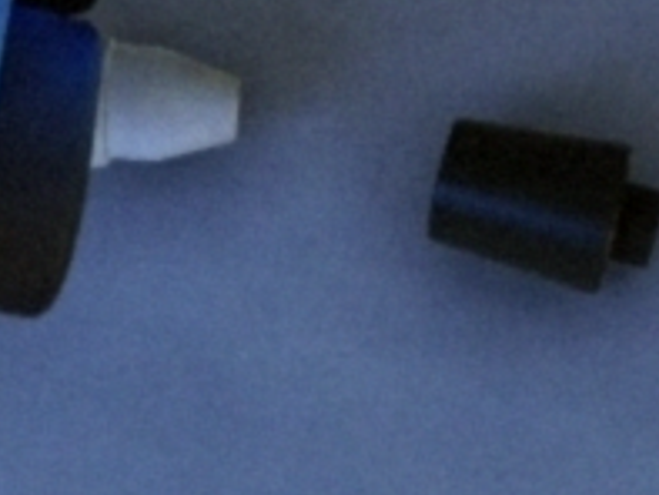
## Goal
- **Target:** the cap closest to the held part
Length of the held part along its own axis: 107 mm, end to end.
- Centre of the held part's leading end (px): x=236, y=109
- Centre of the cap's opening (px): x=442, y=179
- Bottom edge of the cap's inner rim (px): x=429, y=235
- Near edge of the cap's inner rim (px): x=437, y=178
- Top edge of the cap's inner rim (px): x=456, y=121
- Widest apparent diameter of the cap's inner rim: 116 px
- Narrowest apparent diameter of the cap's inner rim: 10 px
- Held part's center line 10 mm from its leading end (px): x=158, y=104
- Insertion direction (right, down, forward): [0.96, 0.24, -0.10]
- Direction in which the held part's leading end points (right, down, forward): [1.00, 0.06, 0.04]
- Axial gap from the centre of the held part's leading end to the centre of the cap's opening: 28.0 mm
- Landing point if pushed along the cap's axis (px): x=447, y=159
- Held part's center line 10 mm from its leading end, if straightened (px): x=162, y=91
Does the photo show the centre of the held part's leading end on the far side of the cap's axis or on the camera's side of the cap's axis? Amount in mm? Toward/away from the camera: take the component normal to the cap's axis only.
Hard to tell from this view: probably between 16.0 mm to the camera's side and 4.0 mm to the far side. A closer look or another angle would help.
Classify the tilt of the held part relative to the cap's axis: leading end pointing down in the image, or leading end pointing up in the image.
Up
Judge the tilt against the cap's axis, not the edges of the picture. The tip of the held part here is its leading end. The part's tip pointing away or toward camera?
away
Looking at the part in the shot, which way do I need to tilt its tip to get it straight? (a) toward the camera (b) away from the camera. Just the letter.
a
